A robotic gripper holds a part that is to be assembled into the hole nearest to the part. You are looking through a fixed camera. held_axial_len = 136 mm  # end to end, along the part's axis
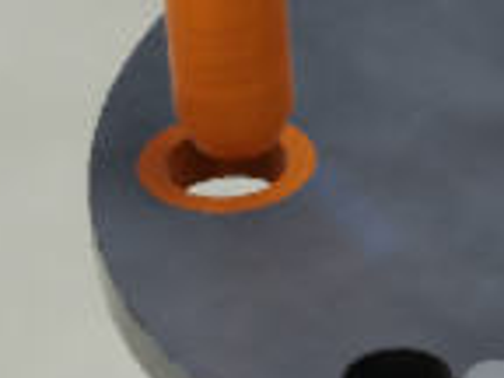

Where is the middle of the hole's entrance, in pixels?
(226, 162)
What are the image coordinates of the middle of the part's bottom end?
(237, 135)
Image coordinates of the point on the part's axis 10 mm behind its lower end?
(230, 50)
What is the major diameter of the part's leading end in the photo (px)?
98
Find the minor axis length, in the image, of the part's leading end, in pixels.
54
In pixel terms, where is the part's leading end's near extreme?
(239, 163)
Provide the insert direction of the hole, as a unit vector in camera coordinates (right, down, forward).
[0.04, 0.78, 0.62]
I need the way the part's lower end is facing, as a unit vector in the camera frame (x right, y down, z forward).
[0.05, 0.78, 0.63]
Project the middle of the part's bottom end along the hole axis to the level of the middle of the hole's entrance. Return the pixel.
(240, 175)
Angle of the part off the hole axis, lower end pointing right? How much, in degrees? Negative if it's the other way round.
1
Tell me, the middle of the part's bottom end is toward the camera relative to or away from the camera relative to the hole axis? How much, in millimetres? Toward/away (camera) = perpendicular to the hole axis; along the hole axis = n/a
2.6 mm toward
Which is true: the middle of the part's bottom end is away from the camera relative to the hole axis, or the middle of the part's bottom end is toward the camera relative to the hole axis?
Toward
